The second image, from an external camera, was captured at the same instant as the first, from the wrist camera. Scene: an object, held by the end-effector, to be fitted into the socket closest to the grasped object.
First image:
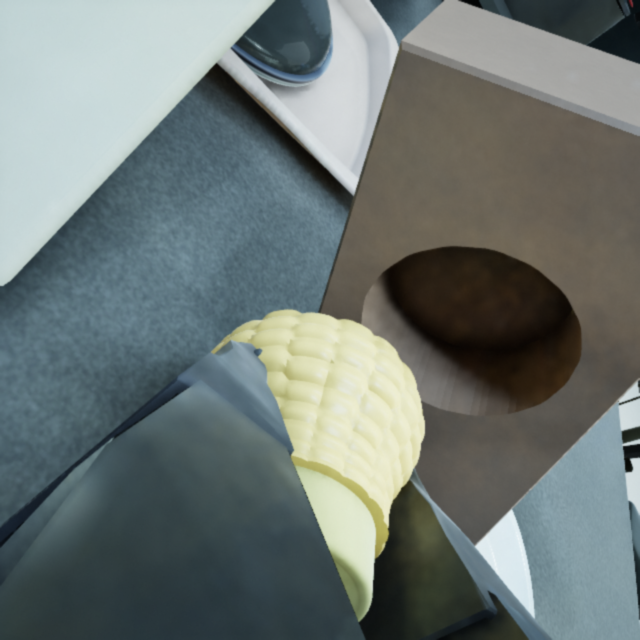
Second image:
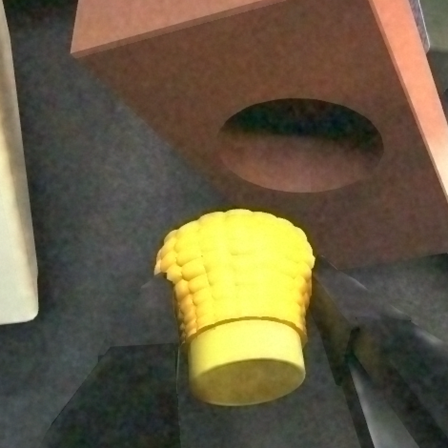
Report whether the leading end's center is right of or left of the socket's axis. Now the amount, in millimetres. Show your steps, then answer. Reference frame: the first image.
Leading end at (311, 396), socket at (463, 339)
Gap along the axis ≈ 21.0 mm
Pushed straight in, it lands at (347, 325)
Its miss has a component of 112.7 px left
Scale that way ≈ 5.06 px/mm
Offset = 112.7 / 5.06 = 22.3 mm
Final answer: 22.3 mm left
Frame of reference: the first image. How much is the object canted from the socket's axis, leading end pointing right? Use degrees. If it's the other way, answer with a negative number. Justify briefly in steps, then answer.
Leading end at (311, 396)
10 mm back along its center line: (302, 436)
If it were straight, that would be at (289, 437)
The difference has a component of 12.0 px right
At about 5.99 px/mm, that's 12.0 / 5.99 = 2.0 mm
Its tail end leans asin(2.0 / 10) = 12° that way, so its leading end points left
Final answer: -12
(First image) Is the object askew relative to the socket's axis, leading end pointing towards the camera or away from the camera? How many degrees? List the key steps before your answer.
If it were straight, the object would be seen about 51° from end-on
It's seen about 43° from end-on
Its tail end leans 51 - 43 = 8° towards the camera, so its leading end points away from the camera
Final answer: 8 degrees away
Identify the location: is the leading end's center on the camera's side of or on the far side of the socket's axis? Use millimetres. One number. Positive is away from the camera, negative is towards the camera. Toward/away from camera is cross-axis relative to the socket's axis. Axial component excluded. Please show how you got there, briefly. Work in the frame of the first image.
The first image: leading end at (311, 396), socket at (463, 339)
The second image: leading end at (236, 255), socket at (301, 151)
Let g be the gap along the axis, d the offset away from the first image's camera, and s the offset to the right in the first image
s ≈ -22.3 mm
In the first image it looks 16.5 mm out along the axis: 0.64 g + 0.76 d + 0.12 s = 16.5
In the second image it looks 26.6 mm out along the axis: 0.84 g + 0.5 d - 0.24 s = 26.6
Solving: g = 20.6 mm, d = 7.9 mm
Final answer: 7.9
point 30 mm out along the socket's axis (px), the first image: (432, 461)
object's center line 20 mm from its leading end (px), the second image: (242, 322)
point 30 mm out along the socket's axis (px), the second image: (302, 262)
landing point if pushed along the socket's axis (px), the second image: (238, 184)
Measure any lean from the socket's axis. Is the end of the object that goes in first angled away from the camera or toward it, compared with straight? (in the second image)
away
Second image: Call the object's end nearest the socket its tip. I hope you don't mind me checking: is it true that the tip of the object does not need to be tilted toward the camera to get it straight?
No
